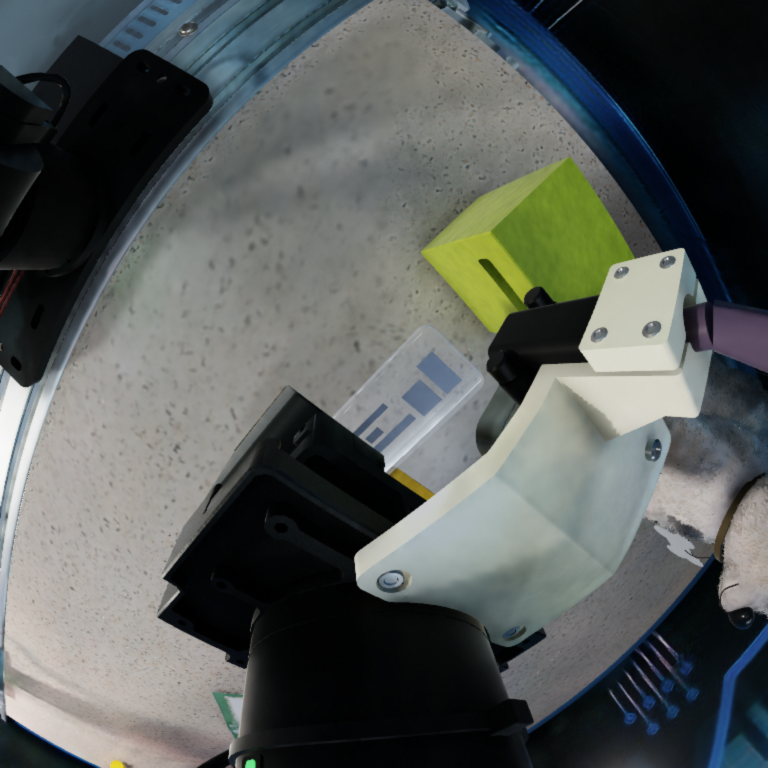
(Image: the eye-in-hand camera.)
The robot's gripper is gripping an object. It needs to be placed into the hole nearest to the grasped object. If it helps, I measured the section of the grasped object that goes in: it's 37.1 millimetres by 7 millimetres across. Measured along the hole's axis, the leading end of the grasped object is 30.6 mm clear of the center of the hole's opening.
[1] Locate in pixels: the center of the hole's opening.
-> (512, 297)

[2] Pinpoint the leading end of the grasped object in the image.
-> (459, 350)

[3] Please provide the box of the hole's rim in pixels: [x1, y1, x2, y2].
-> [476, 258, 546, 334]

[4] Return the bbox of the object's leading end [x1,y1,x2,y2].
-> [428, 320, 487, 379]

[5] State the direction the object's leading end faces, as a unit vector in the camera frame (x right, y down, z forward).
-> [0.68, -0.70, -0.23]

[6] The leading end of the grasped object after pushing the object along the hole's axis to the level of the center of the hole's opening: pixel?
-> (508, 299)

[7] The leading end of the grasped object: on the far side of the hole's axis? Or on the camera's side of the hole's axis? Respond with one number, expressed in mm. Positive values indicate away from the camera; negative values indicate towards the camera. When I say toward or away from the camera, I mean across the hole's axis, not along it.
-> 5.9

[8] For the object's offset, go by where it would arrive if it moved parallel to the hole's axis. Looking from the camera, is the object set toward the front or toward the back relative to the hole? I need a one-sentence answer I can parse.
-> It is set toward the back.

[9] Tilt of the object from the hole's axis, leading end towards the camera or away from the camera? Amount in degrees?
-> 10.2° towards

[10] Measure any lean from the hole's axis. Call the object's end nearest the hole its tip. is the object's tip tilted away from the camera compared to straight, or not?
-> no

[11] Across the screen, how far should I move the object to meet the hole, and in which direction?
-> 0.6 mm to the right
